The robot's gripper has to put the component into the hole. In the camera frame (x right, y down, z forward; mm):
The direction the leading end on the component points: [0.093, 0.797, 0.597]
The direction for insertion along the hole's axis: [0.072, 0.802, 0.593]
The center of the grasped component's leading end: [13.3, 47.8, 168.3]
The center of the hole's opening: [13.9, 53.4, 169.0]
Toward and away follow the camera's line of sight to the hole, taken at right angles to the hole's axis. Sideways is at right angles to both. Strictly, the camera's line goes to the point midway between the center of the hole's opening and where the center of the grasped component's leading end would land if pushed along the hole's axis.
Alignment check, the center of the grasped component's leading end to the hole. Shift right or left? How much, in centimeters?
Right, 0.04 cm
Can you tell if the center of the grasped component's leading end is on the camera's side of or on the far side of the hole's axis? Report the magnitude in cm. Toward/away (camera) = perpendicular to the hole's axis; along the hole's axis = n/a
Far side, 0.28 cm
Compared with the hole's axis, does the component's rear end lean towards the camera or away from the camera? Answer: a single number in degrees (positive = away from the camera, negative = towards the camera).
0
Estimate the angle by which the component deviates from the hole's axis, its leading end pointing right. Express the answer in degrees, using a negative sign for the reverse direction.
+1
